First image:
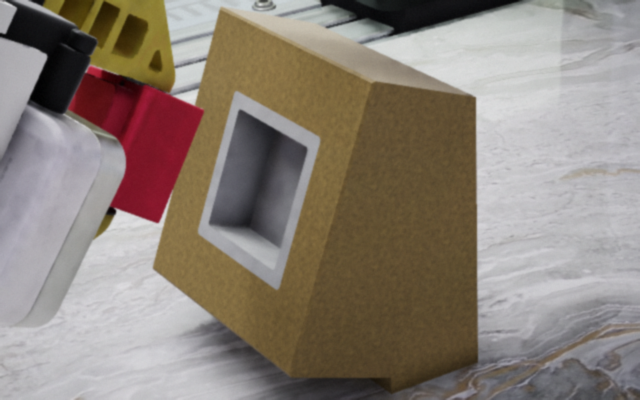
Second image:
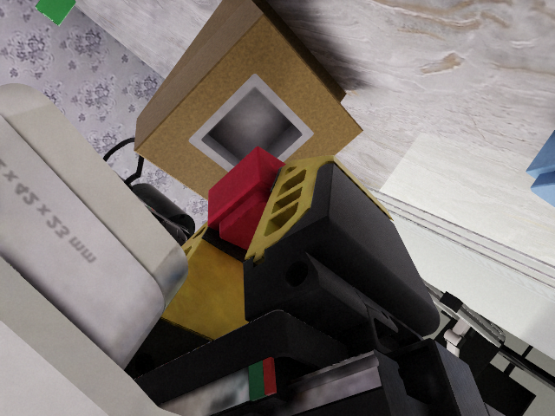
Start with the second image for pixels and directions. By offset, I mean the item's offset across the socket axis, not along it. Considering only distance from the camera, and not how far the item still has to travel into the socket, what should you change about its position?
Move it closer to the camera

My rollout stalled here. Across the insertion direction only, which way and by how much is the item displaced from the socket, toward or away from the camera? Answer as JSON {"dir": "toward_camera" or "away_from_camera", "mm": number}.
{"dir": "away_from_camera", "mm": 3.9}

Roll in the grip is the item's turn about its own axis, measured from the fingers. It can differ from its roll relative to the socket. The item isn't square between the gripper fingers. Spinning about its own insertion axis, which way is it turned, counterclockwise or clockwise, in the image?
counterclockwise

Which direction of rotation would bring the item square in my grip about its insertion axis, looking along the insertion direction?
Clockwise

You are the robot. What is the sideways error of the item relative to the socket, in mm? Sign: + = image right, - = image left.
-4.7 mm

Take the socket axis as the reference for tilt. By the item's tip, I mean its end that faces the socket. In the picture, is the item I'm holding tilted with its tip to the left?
No

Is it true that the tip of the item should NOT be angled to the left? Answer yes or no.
no

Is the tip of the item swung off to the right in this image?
Yes.

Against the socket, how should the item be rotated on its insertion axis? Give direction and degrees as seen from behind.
Clockwise 7°

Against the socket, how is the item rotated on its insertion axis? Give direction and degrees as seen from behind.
Anticlockwise 7°

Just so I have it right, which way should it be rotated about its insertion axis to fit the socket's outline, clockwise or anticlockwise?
Clockwise

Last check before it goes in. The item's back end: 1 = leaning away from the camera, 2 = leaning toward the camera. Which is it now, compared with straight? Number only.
1
